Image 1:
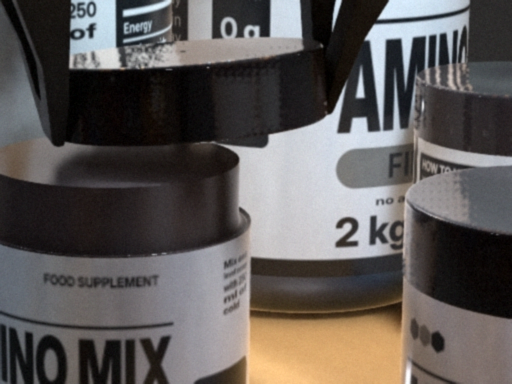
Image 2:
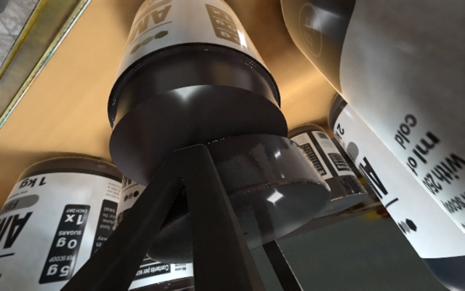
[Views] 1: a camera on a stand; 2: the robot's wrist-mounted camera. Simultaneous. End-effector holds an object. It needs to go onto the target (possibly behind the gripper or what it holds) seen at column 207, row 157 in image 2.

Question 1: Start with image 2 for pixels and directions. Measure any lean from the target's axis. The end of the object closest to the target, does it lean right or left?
It leans left.

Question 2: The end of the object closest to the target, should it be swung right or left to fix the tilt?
It should be swung right.

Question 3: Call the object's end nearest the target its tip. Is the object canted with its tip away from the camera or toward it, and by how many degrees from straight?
Tip away from the camera, 5°

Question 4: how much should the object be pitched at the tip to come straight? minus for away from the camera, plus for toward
+5°

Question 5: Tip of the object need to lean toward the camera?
Yes

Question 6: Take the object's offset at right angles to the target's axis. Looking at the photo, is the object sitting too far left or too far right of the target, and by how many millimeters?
Too far right, 10.0 mm

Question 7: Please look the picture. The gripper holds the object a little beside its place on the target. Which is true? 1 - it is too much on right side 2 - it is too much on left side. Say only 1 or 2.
1

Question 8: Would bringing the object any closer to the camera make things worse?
No

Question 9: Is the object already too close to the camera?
No
